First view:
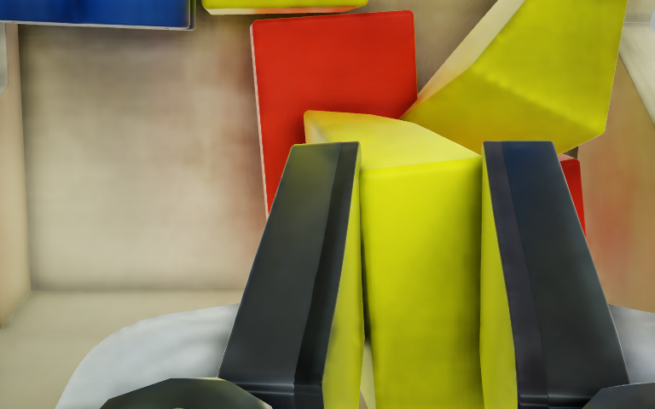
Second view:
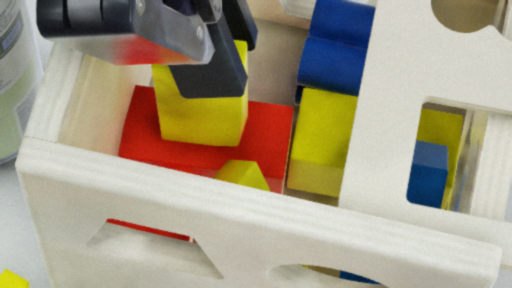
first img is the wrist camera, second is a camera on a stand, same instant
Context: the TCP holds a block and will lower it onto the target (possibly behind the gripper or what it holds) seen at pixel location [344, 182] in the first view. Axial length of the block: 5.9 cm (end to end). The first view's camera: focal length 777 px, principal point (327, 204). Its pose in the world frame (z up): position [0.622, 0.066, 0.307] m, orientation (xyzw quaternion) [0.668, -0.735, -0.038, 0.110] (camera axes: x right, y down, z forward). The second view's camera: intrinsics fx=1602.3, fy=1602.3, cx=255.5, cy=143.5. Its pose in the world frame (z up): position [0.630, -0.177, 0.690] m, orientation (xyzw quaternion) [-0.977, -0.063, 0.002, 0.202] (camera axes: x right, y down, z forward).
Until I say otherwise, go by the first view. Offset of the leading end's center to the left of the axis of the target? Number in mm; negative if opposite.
-0.2
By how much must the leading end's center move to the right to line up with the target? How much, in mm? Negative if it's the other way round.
-0.2
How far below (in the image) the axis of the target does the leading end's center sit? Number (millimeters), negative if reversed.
0.6
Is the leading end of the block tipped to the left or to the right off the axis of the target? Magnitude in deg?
left, 1°
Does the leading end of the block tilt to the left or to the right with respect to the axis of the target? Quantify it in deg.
left, 1°
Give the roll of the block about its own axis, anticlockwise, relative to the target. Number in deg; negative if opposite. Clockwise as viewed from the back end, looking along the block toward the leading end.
1
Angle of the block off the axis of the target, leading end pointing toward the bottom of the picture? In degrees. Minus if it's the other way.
-1
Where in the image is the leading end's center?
(348, 188)
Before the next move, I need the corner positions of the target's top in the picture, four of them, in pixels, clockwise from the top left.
(250, 19), (415, 8), (429, 329), (278, 345)
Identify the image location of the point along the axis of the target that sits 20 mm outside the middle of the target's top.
(362, 205)
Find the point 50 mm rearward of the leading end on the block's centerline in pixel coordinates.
(414, 272)
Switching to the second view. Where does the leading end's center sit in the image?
(204, 127)
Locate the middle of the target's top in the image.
(206, 130)
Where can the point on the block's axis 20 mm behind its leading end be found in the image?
(203, 104)
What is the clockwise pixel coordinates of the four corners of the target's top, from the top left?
(130, 82), (294, 105), (284, 178), (117, 155)
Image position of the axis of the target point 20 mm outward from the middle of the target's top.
(206, 106)
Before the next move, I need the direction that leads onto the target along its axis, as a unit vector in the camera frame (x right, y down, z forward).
[-0.02, 0.40, 0.92]
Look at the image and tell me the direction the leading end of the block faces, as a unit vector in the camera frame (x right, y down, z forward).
[-0.01, 0.38, 0.92]
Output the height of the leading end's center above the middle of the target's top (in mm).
2.6 mm
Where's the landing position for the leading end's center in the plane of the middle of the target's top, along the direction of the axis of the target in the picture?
(204, 130)
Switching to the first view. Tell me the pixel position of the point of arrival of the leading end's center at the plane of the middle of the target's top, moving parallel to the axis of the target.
(346, 185)
